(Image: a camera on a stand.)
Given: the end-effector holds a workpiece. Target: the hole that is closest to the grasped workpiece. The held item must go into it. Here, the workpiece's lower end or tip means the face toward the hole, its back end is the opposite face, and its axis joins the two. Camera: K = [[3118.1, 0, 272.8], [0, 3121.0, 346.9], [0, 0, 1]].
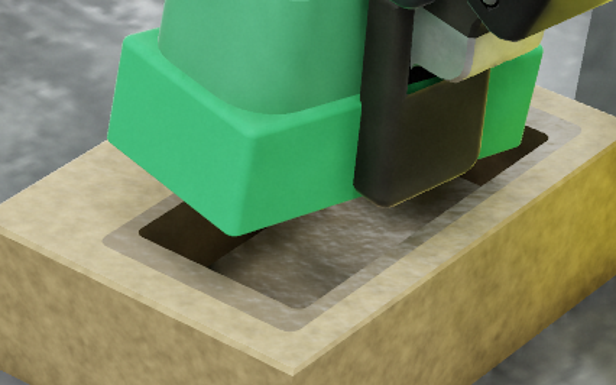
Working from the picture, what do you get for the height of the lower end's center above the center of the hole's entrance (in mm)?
10.6 mm
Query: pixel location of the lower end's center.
(317, 141)
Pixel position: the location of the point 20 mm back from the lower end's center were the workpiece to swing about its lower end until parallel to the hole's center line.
(318, 32)
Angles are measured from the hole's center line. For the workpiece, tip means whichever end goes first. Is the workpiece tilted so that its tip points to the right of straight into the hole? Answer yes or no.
no
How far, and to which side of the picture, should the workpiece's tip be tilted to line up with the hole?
10° to the right
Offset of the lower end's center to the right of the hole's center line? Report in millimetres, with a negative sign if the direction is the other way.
-5.0
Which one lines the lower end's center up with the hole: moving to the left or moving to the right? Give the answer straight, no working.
right
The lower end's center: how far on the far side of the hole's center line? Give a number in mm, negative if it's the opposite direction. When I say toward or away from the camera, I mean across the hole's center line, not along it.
-4.2
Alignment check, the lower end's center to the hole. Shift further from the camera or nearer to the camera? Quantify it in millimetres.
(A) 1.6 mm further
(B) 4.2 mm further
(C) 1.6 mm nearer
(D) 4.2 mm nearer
B
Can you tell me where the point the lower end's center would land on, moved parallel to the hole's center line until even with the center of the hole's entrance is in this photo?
(317, 197)
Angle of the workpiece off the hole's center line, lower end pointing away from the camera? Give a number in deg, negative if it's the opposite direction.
-1
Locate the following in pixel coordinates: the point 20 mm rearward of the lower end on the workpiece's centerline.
(340, 32)
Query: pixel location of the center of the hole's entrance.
(348, 183)
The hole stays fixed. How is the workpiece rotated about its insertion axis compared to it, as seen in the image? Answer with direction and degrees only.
clockwise 9 degrees
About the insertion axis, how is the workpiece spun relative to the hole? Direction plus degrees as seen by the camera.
CW 9°
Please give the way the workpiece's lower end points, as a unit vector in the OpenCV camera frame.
[-0.17, 0.81, 0.56]
